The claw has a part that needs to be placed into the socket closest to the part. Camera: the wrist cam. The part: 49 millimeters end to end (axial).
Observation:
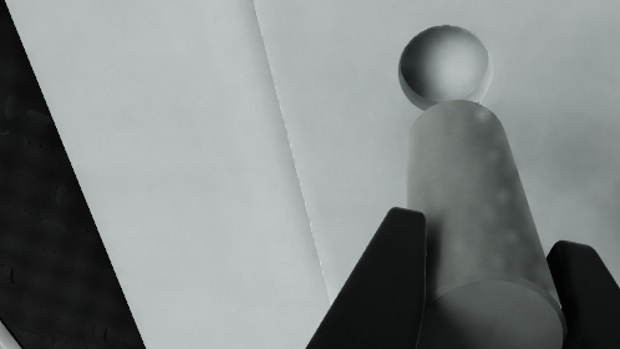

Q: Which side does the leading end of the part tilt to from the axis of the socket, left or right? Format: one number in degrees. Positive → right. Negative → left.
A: -1.0

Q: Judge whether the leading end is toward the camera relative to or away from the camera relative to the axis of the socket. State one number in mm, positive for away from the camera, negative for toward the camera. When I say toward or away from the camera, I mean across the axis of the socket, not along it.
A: 5

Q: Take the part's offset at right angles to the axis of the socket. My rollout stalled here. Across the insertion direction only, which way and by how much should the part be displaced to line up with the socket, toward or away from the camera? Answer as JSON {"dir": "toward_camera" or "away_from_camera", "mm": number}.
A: {"dir": "toward_camera", "mm": 5}

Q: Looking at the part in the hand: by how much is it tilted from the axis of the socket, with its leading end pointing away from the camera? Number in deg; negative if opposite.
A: 0.2

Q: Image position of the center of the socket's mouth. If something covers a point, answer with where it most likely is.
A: (445, 71)

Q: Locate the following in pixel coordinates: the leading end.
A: (456, 146)

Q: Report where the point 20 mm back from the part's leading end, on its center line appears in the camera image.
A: (465, 205)

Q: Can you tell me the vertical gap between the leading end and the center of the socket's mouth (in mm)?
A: 23 mm

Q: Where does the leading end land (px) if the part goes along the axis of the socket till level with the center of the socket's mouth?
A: (450, 95)

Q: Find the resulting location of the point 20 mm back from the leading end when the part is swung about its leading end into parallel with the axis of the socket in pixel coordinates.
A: (463, 206)

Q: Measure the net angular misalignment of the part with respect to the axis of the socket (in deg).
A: 1.0°
